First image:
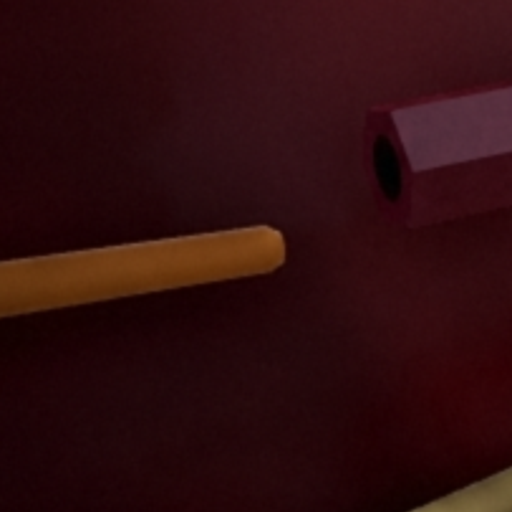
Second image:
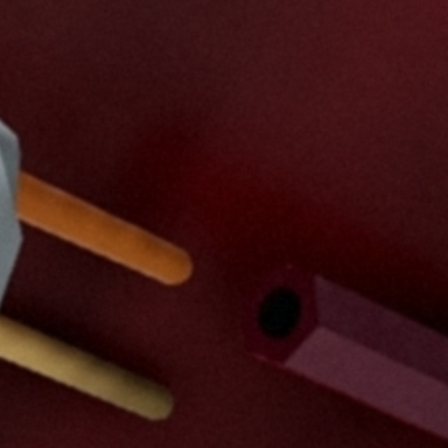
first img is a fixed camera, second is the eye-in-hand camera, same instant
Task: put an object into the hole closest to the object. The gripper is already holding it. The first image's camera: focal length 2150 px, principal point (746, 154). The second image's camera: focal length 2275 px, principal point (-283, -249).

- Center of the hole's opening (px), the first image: (387, 168)
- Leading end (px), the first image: (278, 247)
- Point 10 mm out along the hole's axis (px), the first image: (284, 189)
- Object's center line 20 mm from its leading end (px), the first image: (60, 280)
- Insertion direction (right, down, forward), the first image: [0.84, -0.19, 0.50]
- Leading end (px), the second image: (181, 269)
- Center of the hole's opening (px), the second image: (279, 312)
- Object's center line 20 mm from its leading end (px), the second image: (69, 217)
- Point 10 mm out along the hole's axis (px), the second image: (221, 286)
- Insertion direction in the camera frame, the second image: [0.78, 0.42, 0.47]
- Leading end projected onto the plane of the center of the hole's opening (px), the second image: (240, 296)
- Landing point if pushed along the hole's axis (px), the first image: (382, 224)

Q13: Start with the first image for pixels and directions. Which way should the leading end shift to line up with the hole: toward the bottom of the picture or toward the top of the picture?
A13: Up

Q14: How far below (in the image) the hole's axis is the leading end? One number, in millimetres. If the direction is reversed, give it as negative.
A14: 5.0

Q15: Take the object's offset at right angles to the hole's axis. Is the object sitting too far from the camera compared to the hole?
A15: Yes

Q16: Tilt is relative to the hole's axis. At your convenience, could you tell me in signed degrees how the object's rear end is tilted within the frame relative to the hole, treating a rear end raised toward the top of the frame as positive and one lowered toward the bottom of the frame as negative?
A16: +4°

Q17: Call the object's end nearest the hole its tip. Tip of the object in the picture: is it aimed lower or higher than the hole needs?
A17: lower

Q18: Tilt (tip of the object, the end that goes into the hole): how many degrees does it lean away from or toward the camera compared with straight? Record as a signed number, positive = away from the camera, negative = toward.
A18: 3°

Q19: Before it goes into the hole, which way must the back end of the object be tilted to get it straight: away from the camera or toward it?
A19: The back end must be tilted 3° away from the camera.

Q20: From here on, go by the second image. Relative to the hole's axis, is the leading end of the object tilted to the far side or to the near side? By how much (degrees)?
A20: Far side, 5 deg

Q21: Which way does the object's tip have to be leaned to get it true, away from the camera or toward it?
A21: Toward
